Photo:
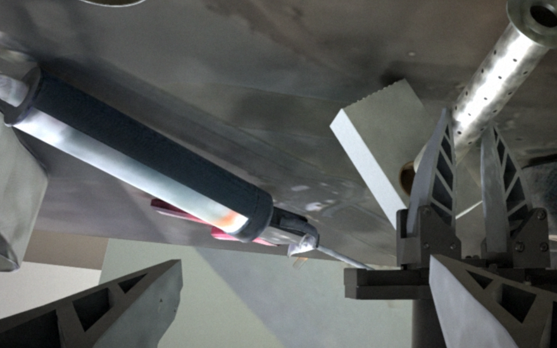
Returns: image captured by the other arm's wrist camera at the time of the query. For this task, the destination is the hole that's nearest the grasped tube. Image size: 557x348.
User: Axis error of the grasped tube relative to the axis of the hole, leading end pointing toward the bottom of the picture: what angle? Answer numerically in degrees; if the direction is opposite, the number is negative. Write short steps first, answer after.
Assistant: Leading end at (430, 168)
50 mm back along its center line: (462, 126)
If it were straight, that would be at (463, 138)
The difference has a component of 11.7 px toward the top of the picture
At about 1.6 px/mm, that's 11.7 / 1.6 = 7.3 mm
Its rear end leans asin(7.3 / 50) = 8° that way, so its leading end points toward the bottom of the picture
Answer: 8
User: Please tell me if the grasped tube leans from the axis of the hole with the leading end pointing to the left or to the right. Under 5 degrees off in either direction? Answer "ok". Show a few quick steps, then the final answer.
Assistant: Leading end at (430, 168)
50 mm back along its center line: (462, 126)
If it were straight, that would be at (463, 138)
The difference has a component of 0.3 px to the left
At about 1.63 px/mm, that's 0.3 / 1.63 = 0.2 mm
Its rear end leans asin(0.2 / 50) = 0° that way
Answer: ok
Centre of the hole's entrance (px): (418, 180)
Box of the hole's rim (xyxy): [400, 162, 437, 198]
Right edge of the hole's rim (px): (437, 181)
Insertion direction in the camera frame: [-0.23, 0.41, 0.89]
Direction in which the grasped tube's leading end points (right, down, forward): [-0.22, 0.53, 0.82]
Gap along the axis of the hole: 20.9 mm
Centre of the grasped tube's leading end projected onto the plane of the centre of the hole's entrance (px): (418, 180)
